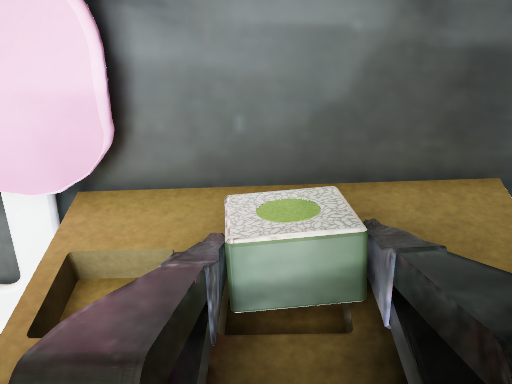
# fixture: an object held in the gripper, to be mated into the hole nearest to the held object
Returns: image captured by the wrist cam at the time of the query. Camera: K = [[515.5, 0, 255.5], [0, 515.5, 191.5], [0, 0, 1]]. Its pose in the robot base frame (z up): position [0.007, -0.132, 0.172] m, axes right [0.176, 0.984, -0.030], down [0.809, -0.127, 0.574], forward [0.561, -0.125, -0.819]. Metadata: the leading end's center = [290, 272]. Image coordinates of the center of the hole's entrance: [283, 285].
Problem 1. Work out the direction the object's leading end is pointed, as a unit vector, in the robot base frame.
[0.97, -0.11, 0.20]
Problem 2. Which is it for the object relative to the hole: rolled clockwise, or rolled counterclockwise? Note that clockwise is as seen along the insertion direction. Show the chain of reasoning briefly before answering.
Across its leading end, its midline runs from [229, 278] to [351, 267]
Matched to the hole, that would run from [229, 274] to [352, 271]
So it's rolled about 7° counterclockwise
=> counterclockwise
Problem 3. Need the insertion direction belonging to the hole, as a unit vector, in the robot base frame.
[0.99, -0.12, 0.00]
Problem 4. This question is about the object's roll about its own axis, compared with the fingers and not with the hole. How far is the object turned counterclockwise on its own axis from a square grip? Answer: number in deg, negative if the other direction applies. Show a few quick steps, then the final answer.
Across its leading end, its midline runs from [229, 278] to [351, 267]
Square in the fingers, that would run from [229, 275] to [352, 270]
So it's rolled about 5° counterclockwise
=> 5
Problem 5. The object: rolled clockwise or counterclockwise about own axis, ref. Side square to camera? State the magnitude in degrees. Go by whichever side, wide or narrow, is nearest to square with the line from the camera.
7 deg counterclockwise
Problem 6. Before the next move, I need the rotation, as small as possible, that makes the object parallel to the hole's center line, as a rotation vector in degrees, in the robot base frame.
[1, 12, 0]
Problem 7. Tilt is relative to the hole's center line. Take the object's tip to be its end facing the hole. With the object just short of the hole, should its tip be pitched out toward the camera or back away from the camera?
Back away from the camera
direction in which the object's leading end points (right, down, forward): [0.05, 0.92, 0.39]
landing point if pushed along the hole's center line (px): [291, 285]
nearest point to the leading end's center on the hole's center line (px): [282, 273]
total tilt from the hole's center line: 12 deg
